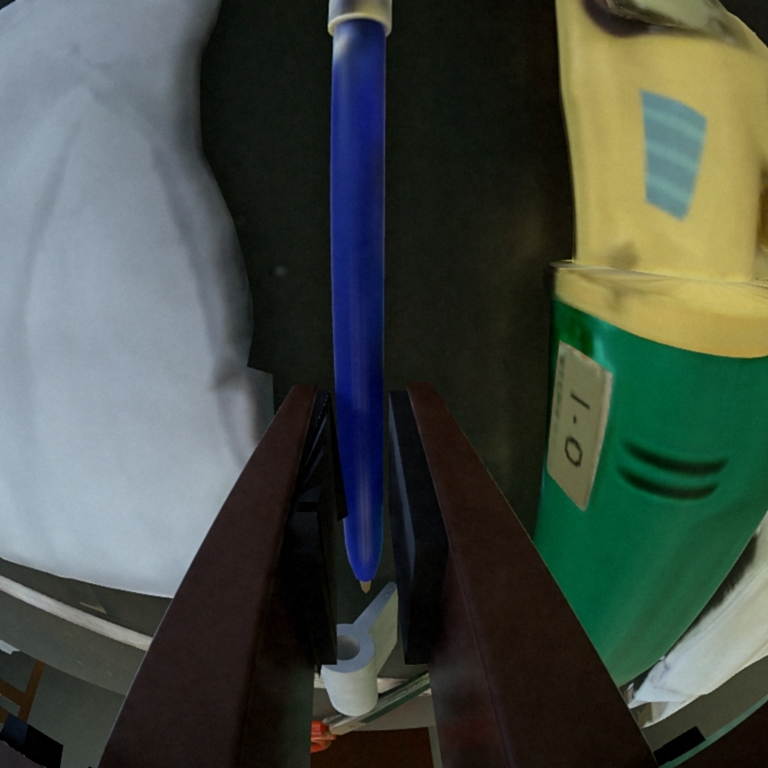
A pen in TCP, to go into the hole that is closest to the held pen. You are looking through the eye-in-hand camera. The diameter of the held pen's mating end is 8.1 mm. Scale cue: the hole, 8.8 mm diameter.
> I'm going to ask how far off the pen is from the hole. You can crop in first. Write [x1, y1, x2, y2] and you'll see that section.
[290, 480, 470, 660]
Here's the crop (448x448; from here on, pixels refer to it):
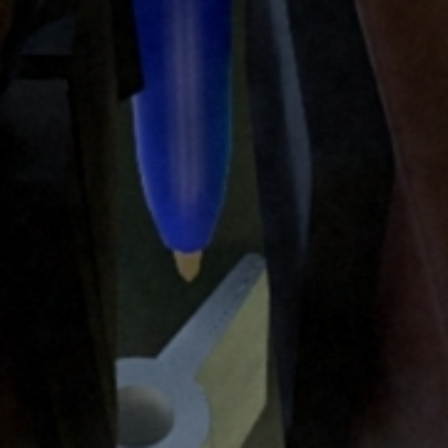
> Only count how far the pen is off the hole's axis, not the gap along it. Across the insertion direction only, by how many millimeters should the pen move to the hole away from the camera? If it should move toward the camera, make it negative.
-4.5 mm
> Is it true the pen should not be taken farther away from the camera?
Yes
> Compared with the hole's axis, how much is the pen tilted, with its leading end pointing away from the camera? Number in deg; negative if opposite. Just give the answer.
0
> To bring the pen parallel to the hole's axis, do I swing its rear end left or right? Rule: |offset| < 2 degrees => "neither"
neither
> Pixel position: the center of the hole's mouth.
(135, 416)
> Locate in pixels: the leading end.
(189, 282)
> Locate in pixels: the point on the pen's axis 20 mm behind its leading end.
(183, 149)
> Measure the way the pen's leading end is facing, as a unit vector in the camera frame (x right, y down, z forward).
[0.00, 0.93, 0.38]
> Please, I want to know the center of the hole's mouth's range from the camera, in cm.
11.5 cm
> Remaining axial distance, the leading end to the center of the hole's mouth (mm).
20.2 mm
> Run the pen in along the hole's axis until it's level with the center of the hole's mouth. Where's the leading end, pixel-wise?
(196, 378)
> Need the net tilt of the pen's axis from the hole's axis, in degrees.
1
